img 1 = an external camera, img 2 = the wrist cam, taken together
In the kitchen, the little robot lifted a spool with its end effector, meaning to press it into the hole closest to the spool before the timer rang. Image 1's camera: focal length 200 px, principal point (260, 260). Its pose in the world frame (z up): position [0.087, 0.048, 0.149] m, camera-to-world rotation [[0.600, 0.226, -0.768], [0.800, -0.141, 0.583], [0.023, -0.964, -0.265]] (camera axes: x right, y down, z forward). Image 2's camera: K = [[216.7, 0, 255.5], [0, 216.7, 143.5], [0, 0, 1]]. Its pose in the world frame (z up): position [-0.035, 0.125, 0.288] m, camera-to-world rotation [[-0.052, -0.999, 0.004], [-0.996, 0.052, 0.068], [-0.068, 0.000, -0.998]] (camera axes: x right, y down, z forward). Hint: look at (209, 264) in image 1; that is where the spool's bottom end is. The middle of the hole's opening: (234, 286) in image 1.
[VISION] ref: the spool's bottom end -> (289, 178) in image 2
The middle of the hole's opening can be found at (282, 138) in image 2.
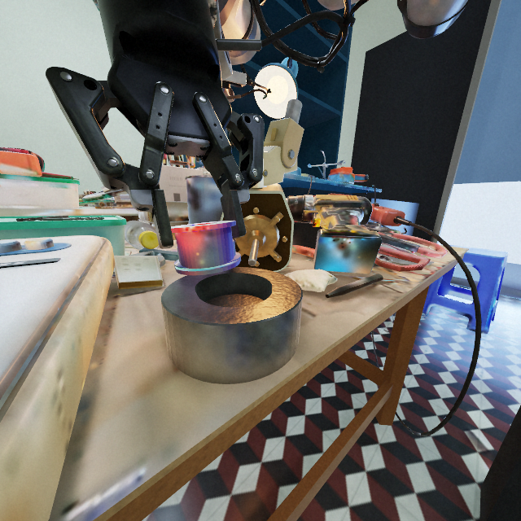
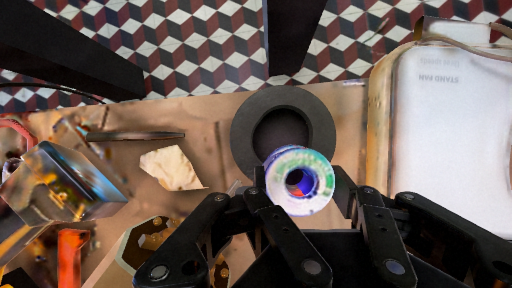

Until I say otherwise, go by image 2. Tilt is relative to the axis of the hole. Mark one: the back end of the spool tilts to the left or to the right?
right

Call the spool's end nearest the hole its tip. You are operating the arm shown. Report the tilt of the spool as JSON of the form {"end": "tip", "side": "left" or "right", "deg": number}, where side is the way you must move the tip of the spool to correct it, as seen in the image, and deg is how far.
{"end": "tip", "side": "right", "deg": 5}

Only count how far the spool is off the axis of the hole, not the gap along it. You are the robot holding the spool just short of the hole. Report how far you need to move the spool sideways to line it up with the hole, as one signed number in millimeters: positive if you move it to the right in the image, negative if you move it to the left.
-5.9 mm

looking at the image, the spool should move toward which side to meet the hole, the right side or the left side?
the left side

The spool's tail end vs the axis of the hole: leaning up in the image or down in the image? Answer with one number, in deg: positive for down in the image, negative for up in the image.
4

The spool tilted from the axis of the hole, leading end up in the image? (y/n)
Yes

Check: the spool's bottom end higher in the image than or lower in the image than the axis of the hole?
Lower
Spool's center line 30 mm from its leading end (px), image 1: (203, 228)
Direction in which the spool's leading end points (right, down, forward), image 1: [0.09, 0.96, 0.25]
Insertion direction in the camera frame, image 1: [-0.02, 0.96, 0.27]
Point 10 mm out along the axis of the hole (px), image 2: (282, 137)
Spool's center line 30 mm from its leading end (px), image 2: (296, 188)
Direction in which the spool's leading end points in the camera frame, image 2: [-0.02, -0.08, 1.00]
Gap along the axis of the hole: 8.4 mm
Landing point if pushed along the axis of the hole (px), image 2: (288, 177)
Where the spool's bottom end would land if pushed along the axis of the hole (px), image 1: (209, 273)
